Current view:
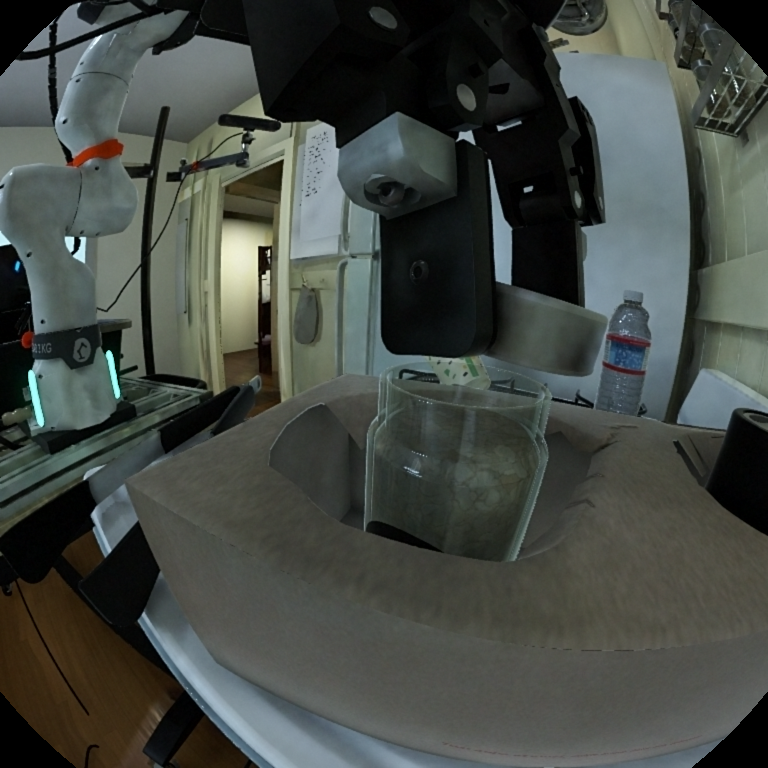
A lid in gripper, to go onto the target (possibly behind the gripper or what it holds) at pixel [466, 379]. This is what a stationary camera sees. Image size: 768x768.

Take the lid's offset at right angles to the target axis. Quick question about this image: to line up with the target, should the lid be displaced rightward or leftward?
It should be displaced leftward.

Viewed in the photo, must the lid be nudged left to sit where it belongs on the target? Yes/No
Yes

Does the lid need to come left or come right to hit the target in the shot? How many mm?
Left, 7.2 mm

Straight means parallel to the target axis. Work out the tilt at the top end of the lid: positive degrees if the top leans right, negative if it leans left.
+8.9°

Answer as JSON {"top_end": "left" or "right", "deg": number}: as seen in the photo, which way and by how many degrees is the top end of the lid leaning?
{"top_end": "right", "deg": 8.9}

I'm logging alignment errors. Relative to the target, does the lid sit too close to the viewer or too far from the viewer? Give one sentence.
It sits too far from the viewer.

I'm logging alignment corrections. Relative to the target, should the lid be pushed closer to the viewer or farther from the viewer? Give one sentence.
It should be pushed closer to the viewer.

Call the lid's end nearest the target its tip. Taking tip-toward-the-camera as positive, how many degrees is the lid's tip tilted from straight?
-2.9 degrees

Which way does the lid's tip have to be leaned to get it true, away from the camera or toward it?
Toward

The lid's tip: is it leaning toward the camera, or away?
away
